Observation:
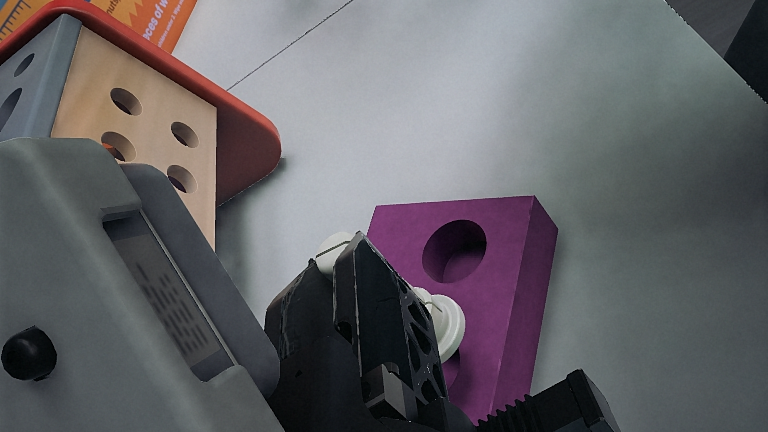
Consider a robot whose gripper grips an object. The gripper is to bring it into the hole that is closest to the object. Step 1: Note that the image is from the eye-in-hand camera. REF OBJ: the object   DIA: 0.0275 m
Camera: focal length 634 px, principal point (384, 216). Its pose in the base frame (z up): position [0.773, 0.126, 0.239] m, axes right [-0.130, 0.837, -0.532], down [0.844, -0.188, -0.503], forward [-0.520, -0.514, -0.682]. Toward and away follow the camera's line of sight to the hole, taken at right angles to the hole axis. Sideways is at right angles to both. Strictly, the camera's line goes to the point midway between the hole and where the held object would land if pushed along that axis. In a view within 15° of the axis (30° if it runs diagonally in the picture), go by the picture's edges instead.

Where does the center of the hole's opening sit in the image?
(424, 364)
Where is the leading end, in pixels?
(434, 335)
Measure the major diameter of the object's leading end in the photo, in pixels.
76 px
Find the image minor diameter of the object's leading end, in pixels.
56 px
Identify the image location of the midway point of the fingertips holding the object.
(341, 251)
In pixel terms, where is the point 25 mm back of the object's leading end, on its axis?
(394, 301)
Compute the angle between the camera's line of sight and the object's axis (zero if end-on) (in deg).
44°
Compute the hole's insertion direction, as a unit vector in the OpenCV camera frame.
[0.53, 0.50, 0.68]
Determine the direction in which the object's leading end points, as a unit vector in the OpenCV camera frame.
[0.59, 0.56, 0.58]
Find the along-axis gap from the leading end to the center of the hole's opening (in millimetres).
22.3 mm
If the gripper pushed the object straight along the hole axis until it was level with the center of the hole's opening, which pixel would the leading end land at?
(462, 356)
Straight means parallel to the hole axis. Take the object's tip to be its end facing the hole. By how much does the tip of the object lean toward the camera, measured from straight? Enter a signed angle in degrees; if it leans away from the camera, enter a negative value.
7°
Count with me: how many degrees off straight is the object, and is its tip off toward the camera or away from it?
7 degrees, toward the camera.
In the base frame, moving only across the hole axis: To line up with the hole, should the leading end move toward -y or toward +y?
-y
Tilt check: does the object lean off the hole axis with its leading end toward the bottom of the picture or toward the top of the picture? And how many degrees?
Down, 1°
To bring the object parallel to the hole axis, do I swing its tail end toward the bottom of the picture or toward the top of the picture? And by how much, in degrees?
Down, 1°
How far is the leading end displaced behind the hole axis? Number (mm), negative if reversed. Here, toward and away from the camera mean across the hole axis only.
-12.2
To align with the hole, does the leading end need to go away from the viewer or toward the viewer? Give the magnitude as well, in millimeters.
Away, 12.2 mm
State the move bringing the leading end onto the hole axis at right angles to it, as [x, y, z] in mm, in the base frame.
[1.9, -16.3, 0.0]
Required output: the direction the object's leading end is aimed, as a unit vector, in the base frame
[0.09, 0.09, -0.99]
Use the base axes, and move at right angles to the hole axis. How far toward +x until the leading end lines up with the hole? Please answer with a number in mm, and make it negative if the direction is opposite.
1.9
